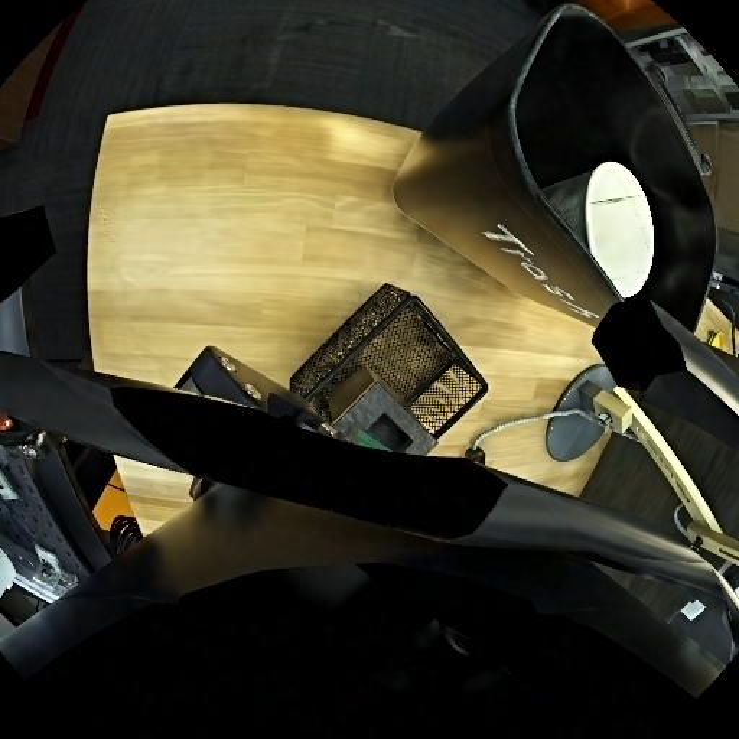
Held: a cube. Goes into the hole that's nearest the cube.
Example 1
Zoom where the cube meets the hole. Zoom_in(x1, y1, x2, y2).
zoom_in(260, 320, 450, 510)
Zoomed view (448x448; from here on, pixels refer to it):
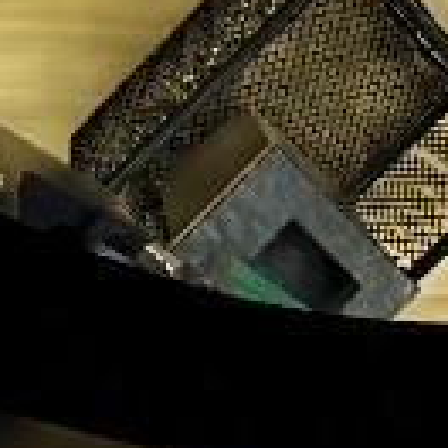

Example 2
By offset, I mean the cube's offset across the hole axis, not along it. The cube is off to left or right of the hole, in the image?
Left

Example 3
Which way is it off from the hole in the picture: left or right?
Left

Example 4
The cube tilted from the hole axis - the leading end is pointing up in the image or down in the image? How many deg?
Hard to tell from this view: probably between 34° up and 6° down. A closer look or another angle would help.

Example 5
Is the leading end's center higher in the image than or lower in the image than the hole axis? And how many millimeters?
lower, 5.2 mm

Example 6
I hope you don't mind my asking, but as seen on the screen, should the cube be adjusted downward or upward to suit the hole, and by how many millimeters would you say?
Upward, 5.2 mm

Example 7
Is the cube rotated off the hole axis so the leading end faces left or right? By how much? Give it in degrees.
Unclear from this view: probably between 34° left and 6° right. A closer look or another angle would help.

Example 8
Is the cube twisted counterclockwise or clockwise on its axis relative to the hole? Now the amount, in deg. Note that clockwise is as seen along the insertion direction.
counterclockwise, 10°

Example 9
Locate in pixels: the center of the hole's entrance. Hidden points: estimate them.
(292, 288)

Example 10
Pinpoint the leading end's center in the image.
(240, 322)

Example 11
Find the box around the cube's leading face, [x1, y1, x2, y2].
[169, 252, 312, 389]

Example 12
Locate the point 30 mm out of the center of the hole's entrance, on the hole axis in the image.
(302, 314)

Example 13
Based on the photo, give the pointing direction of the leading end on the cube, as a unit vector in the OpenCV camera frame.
[-0.02, 0.02, 1.00]

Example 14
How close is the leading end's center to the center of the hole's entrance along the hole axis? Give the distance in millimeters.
Unclear from nearly end-on: about 3 to 25 mm. A look from the side would settle it.

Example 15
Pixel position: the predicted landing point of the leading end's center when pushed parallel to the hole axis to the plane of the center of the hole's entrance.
(240, 307)

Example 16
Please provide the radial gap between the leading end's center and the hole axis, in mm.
14.9 mm
